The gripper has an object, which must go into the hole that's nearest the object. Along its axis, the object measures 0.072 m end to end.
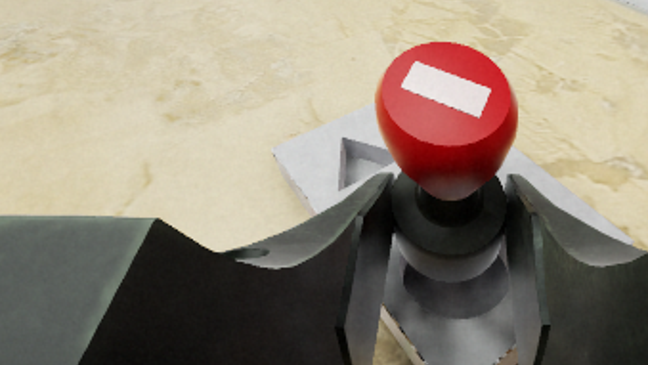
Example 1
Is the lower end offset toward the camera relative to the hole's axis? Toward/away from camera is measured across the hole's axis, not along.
No
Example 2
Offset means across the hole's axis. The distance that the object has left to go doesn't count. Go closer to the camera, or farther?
Closer.
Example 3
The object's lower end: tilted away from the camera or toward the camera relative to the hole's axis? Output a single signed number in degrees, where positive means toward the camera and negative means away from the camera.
-11.3
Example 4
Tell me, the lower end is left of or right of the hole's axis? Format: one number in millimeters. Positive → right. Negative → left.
-2.0
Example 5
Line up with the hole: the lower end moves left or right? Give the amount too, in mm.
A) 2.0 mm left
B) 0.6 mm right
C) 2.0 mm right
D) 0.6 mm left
C
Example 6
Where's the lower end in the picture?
[448, 228]
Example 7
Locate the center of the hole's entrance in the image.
[455, 263]
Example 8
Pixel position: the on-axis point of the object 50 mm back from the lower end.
[442, 147]
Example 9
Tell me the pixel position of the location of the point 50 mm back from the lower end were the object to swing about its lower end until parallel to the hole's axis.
[442, 120]
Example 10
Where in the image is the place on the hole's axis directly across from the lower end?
[455, 252]
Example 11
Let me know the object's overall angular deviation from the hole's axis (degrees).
11.3°
